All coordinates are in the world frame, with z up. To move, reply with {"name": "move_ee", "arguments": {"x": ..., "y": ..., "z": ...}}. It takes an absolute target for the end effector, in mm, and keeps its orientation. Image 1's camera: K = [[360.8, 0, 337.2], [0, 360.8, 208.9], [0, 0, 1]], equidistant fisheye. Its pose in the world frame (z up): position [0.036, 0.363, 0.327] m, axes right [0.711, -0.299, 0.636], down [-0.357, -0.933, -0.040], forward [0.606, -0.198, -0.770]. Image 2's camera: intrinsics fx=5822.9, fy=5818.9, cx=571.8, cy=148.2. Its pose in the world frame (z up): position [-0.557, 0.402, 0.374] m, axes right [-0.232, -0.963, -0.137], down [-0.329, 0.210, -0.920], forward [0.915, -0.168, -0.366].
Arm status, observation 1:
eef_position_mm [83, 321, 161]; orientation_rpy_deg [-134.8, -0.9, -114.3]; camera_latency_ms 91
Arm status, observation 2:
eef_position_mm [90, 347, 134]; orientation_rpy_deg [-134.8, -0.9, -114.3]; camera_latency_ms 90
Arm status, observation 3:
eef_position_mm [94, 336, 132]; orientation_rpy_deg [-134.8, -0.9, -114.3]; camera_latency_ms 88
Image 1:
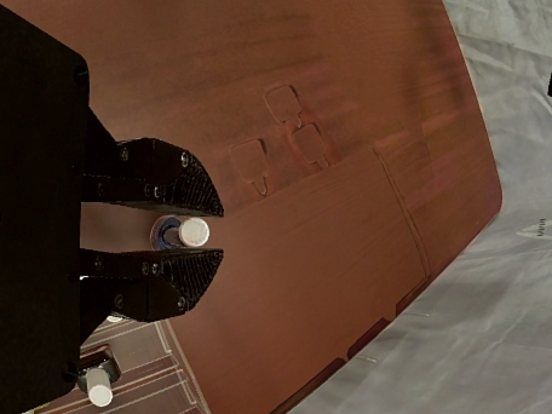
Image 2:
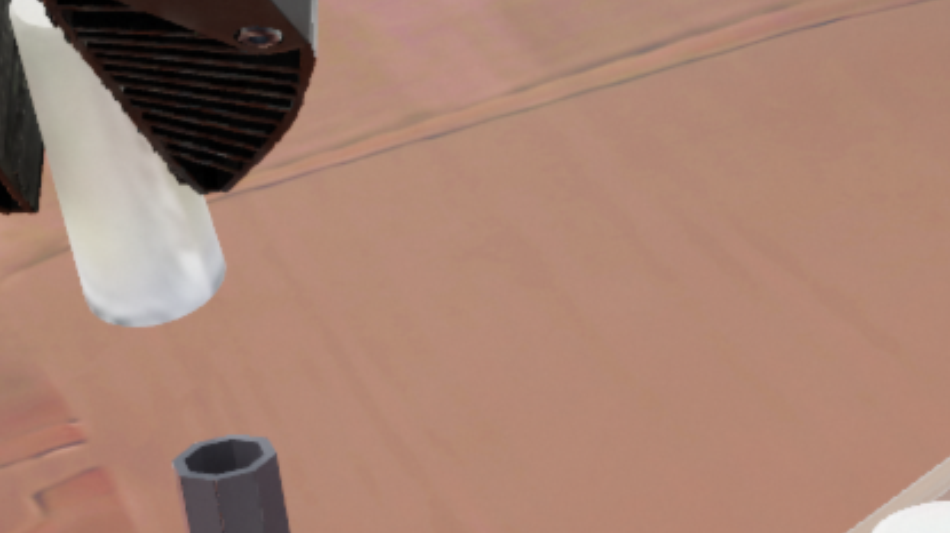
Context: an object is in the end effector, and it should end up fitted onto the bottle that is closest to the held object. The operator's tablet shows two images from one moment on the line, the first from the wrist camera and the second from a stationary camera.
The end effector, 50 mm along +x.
{"name": "move_ee", "arguments": {"x": 144, "y": 336, "z": 132}}

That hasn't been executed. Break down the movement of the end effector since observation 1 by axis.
[11, 15, -29]

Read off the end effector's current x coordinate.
94
